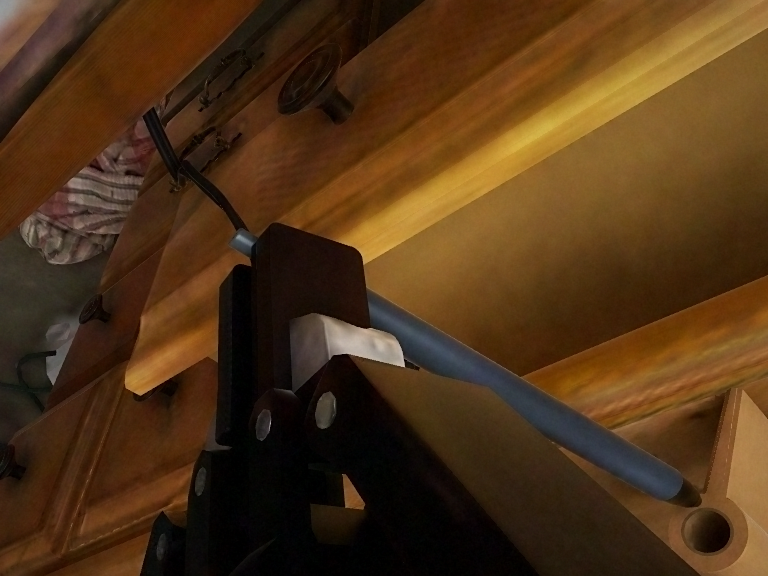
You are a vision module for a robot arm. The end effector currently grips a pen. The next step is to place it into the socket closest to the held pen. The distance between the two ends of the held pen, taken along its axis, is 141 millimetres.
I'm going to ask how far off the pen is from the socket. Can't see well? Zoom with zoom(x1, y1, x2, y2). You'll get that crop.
zoom(600, 390, 760, 550)
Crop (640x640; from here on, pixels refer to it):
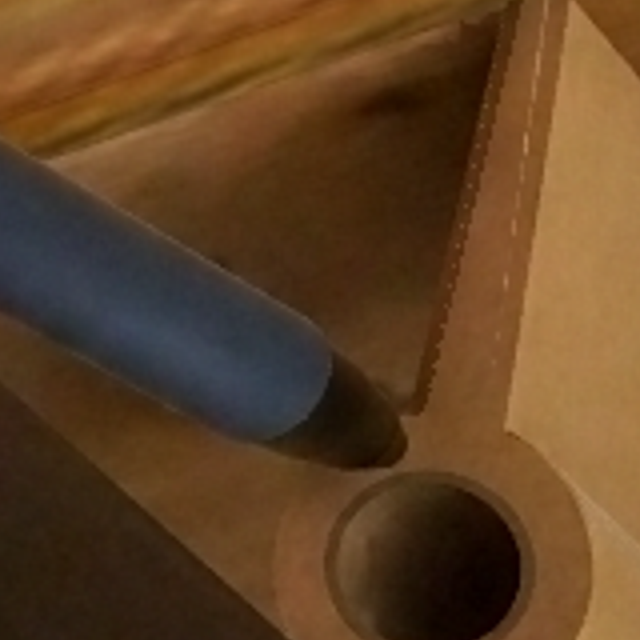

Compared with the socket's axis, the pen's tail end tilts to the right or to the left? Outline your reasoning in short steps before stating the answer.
Leading end at (389, 447)
30 mm back along its center line: (76, 267)
If it were straight, that would be at (184, 264)
The difference has a component of 110.5 px to the left
At about 15.77 px/mm, that's 110.5 / 15.77 = 7.0 mm
Its tail end leans asin(7.0 / 30) = 13° that way, so its leading end points to the right
Answer: Left

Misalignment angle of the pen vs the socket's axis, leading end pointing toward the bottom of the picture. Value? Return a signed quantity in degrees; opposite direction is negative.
6

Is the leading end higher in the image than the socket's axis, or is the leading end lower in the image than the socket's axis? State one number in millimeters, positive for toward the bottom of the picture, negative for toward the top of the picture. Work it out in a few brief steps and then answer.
Leading end at (389, 447), socket at (427, 565)
Gap along the axis ≈ 3.1 mm
Pushed straight in, it lands at (409, 464)
Its miss has a component of 101.2 px toward the top of the picture
Scale that way ≈ 14.82 px/mm
Offset = 101.2 / 14.82 = 6.8 mm
Answer: -6.8

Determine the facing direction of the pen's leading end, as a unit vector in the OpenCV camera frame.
[0.81, 0.48, 0.34]
